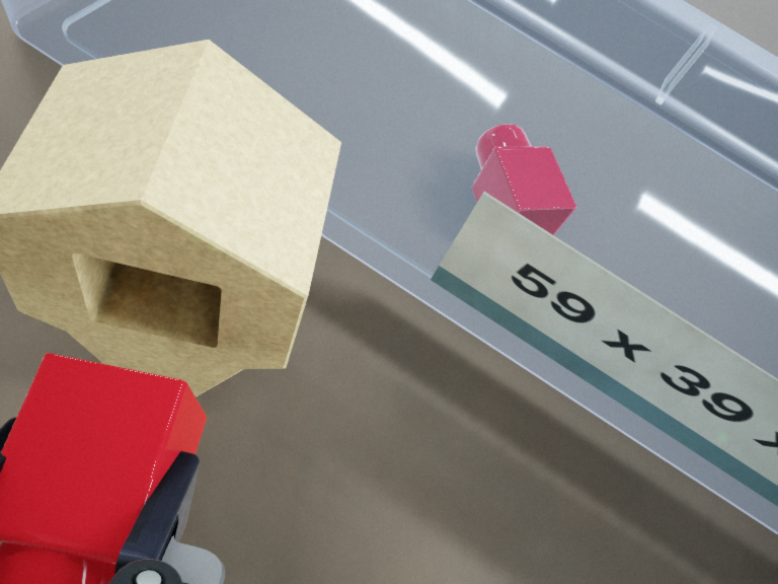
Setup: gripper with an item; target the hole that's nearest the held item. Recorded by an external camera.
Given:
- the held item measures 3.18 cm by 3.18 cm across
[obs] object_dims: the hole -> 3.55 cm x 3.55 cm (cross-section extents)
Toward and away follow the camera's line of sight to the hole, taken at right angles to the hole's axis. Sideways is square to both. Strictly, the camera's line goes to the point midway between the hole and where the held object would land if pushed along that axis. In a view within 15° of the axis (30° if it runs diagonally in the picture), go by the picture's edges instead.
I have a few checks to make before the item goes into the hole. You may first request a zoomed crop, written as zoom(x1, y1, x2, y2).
zoom(0, 124, 460, 584)
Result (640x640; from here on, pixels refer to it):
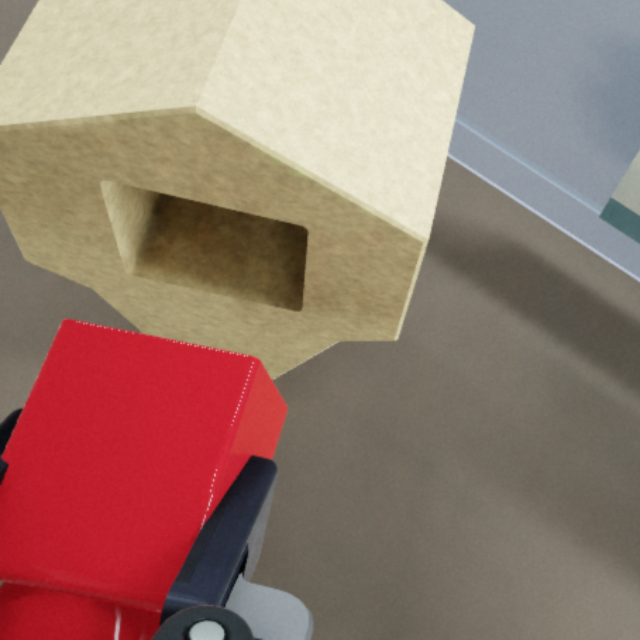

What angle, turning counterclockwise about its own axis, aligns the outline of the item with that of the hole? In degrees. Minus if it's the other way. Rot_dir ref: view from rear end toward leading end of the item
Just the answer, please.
-8

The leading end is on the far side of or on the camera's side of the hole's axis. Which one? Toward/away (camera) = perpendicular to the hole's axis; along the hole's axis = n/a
camera's side

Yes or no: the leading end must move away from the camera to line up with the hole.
yes

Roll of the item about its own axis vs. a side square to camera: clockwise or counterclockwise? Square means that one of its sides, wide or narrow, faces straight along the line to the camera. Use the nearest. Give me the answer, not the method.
counterclockwise

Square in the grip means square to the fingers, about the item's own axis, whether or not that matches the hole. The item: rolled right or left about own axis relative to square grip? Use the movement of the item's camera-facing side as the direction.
left

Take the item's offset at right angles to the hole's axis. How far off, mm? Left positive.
-2.7 mm

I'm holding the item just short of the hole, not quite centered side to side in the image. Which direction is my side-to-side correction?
Leftward.

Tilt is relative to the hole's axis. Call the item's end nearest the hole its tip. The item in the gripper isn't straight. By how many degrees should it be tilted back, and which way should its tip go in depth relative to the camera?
6°, tip away from the camera

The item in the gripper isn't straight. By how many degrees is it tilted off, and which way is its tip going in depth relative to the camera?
6°, tip toward the camera

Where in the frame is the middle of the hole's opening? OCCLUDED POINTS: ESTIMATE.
[210, 252]

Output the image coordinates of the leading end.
[185, 366]

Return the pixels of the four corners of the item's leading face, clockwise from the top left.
[60, 316], [259, 356], [289, 408], [124, 375]

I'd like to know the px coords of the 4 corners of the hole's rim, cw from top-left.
[98, 178], [308, 227], [301, 312], [125, 274]

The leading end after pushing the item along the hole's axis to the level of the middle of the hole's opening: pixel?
[226, 251]
